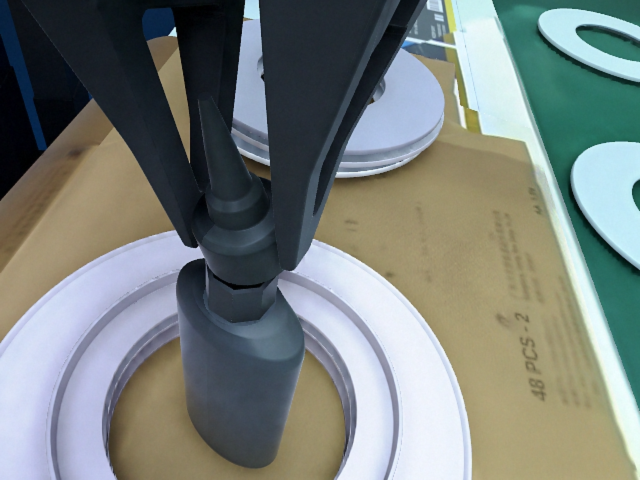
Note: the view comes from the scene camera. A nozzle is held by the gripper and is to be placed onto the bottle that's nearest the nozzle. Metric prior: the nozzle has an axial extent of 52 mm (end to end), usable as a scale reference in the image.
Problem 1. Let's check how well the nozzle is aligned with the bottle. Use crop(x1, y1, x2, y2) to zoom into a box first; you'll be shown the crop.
crop(110, 40, 410, 340)
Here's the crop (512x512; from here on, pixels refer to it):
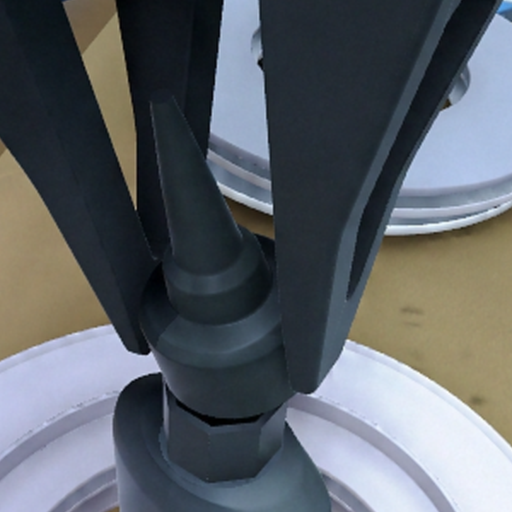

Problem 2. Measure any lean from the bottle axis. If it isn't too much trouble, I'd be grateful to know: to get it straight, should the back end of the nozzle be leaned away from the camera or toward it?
Away

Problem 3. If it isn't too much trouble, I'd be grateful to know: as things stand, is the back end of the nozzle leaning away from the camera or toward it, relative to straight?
Toward

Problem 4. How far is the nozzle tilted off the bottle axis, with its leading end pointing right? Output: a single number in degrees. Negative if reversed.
13

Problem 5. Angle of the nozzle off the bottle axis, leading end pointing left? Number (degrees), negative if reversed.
-13

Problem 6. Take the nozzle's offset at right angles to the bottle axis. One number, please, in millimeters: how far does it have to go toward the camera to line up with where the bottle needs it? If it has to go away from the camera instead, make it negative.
+4.0 mm

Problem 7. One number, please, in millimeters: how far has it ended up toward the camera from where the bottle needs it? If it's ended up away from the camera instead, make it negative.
-4.0 mm
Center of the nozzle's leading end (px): (240, 350)
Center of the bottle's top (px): (226, 384)
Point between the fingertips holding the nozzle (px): (234, 356)
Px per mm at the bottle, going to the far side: 4.7
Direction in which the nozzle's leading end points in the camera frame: [0.06, 0.57, 0.82]
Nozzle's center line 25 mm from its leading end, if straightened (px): (250, 233)
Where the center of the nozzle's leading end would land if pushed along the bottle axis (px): (239, 367)
